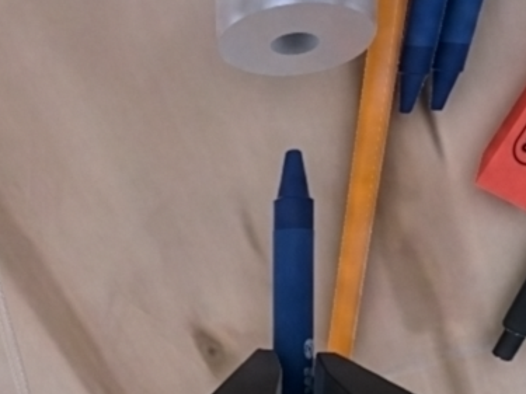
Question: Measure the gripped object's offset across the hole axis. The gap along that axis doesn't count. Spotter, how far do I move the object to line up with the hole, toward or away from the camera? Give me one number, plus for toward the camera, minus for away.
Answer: +1.6 mm

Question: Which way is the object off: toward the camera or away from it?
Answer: Away from the camera, 1.6 mm.
